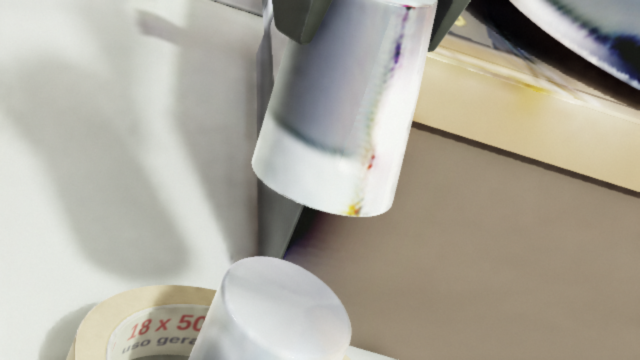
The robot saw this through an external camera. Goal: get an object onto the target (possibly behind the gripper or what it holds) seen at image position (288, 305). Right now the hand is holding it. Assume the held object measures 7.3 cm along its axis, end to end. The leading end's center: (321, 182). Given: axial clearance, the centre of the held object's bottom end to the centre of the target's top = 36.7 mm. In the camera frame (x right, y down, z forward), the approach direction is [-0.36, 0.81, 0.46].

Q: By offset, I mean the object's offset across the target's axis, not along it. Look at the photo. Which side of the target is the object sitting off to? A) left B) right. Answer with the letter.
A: A

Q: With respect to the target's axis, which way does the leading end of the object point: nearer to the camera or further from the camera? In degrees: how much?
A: 9° nearer

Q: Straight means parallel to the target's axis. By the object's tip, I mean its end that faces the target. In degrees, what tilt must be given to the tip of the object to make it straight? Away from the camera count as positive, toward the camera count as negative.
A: +9°

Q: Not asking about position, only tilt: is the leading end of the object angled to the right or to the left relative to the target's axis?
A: right

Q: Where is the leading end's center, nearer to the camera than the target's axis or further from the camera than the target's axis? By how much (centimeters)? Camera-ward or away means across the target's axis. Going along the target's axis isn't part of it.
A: 0.66 cm further

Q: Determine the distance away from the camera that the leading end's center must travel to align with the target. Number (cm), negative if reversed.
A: -0.66

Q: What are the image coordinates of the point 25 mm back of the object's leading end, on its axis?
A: (343, 97)

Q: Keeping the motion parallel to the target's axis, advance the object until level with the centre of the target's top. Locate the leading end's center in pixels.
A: (275, 286)
